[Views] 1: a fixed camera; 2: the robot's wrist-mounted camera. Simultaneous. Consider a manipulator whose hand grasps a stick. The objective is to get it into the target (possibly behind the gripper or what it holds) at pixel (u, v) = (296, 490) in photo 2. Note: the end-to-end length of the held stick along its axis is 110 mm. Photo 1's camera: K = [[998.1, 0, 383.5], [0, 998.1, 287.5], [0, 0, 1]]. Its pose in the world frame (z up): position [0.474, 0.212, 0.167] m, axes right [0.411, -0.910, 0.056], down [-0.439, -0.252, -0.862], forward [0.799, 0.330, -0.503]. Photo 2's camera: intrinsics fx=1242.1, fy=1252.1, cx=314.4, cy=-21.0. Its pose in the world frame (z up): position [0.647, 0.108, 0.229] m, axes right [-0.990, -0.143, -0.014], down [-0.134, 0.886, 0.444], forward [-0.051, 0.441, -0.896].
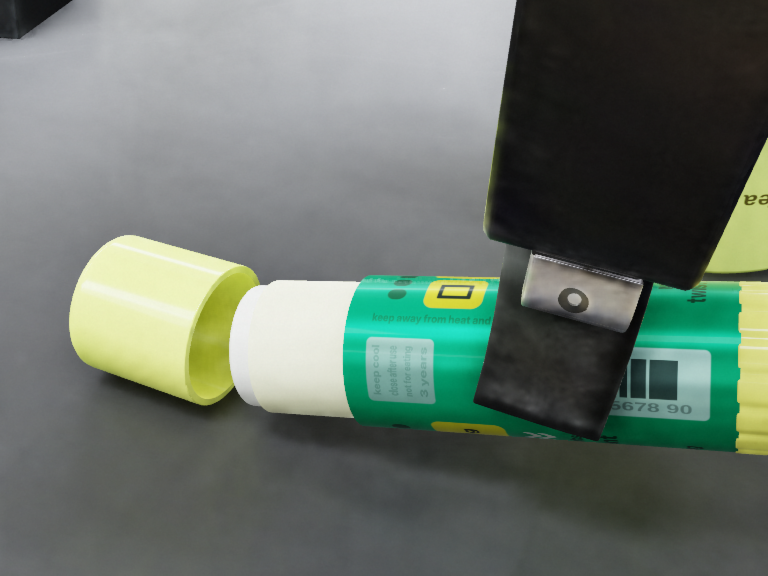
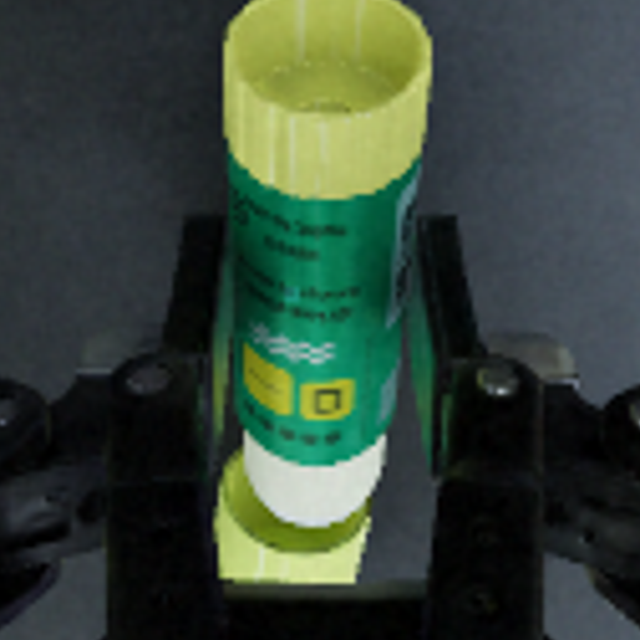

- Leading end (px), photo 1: (256, 345)
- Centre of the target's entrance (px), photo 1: (225, 336)
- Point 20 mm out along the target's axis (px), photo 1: (309, 362)
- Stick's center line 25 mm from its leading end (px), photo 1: (369, 350)
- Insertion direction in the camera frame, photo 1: [-0.91, -0.25, 0.33]
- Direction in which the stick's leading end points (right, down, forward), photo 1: [-0.94, -0.02, 0.33]
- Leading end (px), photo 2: (312, 466)
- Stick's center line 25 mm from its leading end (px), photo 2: (315, 392)
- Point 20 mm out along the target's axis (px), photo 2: (310, 416)
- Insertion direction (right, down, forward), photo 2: [-0.14, 0.89, 0.44]
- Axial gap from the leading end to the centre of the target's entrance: 8.5 mm
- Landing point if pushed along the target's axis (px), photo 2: (306, 497)
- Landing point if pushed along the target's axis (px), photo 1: (220, 334)
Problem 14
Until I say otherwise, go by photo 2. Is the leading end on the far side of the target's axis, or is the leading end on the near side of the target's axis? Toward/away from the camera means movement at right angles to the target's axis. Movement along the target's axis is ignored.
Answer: Near side
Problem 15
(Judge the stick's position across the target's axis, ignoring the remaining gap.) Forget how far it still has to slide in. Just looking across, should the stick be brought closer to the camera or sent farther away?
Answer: farther away
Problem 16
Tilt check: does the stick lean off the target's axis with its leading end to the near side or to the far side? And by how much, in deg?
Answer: 12.6° to the far side
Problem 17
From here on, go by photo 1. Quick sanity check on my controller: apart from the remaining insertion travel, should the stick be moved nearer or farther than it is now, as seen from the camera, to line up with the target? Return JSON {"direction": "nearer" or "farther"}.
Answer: {"direction": "farther"}
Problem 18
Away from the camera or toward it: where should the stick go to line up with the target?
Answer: Away from it
